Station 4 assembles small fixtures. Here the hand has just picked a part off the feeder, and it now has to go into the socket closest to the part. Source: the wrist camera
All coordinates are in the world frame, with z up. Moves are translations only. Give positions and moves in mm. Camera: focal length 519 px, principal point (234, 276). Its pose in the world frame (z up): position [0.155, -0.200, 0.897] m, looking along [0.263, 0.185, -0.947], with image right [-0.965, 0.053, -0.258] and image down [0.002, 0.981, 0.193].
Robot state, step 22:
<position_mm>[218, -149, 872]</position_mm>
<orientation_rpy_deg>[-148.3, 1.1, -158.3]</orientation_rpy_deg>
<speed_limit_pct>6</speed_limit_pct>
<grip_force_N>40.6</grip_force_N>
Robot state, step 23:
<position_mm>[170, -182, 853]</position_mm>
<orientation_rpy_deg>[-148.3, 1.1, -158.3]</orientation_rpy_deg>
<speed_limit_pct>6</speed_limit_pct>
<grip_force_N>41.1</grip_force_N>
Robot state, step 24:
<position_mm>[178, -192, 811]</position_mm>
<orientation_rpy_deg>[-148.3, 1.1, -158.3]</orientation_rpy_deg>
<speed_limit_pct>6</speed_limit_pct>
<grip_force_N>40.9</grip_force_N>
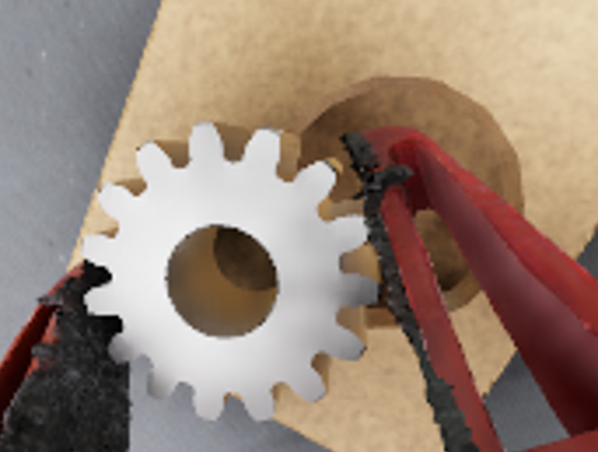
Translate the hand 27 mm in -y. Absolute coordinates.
[178, -219, 811]
